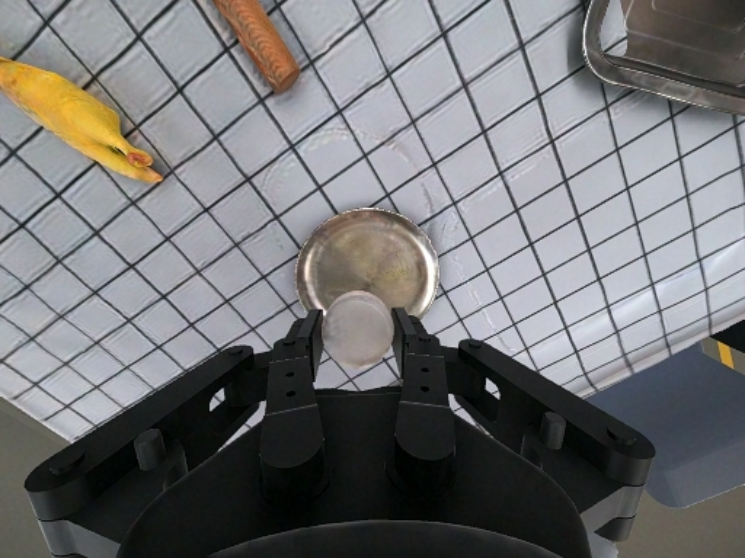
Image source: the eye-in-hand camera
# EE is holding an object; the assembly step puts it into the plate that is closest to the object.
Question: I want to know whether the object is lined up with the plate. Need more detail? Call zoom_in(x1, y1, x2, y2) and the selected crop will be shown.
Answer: zoom_in(220, 120, 570, 470)
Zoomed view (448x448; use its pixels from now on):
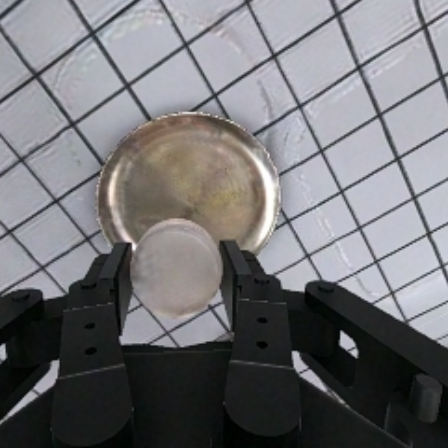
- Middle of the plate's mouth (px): x=190, y=206
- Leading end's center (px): x=176, y=261
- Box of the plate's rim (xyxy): [100, 116, 279, 282]
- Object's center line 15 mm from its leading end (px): x=176, y=270
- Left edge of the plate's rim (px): x=100, y=211
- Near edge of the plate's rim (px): x=187, y=115
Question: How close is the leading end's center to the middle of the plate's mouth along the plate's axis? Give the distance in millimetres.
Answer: Can't tell exactly from this far: probably 94 to 122 mm. A closer look would help.
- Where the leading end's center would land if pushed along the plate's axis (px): x=176, y=185
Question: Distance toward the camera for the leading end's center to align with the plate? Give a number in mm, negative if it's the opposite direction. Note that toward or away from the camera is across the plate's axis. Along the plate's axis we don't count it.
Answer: -17.2
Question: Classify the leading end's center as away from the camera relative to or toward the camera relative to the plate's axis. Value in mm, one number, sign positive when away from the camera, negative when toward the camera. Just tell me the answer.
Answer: -17.2
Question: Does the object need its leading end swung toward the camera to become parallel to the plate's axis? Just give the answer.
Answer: Yes
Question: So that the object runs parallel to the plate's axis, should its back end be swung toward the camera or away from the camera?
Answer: Away
